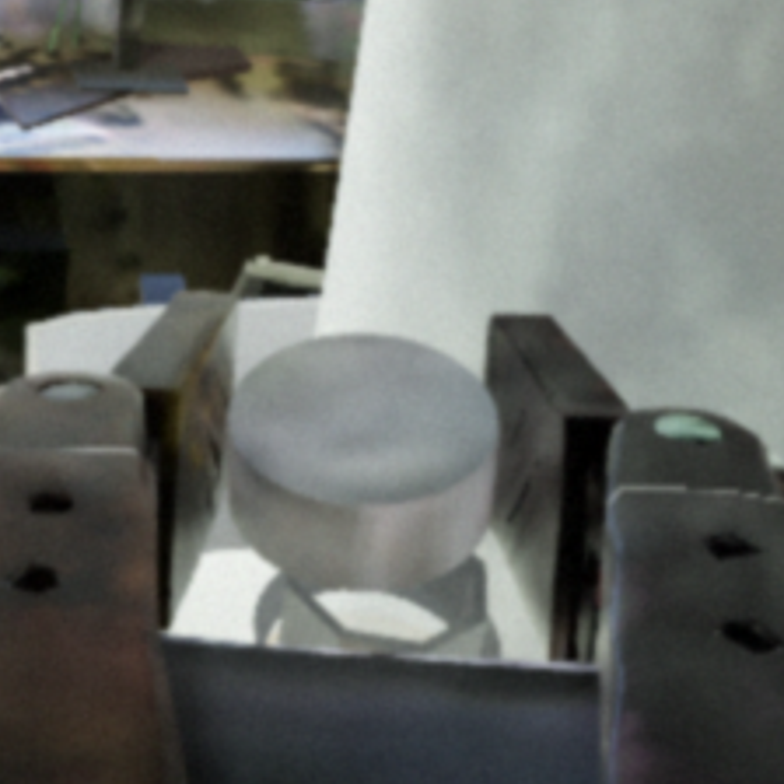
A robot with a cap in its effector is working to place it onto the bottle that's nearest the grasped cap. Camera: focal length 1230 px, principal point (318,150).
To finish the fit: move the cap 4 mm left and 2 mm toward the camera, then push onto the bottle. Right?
Not yet. That move goes the wrong way. Swing the cap's rear end 6.0° right and 5.5° away from the camera, pivoting on its lower end. Move the cap 4 mm right and 2 mm toward the camera. Then guide it straight on.
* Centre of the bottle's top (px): (388,573)
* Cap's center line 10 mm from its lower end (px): (362,417)
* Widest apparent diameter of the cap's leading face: 264 px
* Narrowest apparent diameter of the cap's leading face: 182 px
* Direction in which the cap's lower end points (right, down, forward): [-0.01, 0.90, 0.44]
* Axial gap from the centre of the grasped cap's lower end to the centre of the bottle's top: 8 mm
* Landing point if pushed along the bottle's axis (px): (350,553)
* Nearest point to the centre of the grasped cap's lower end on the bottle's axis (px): (399,513)
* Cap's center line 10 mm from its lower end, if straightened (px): (374,413)
